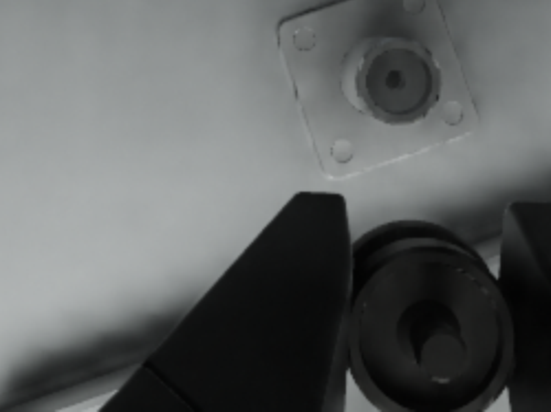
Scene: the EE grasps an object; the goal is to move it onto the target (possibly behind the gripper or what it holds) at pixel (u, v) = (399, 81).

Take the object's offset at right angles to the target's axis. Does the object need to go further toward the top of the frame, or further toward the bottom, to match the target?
Further toward the top

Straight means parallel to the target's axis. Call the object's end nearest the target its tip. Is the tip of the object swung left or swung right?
It's swung right.

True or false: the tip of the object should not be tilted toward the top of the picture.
False

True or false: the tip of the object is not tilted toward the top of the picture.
True
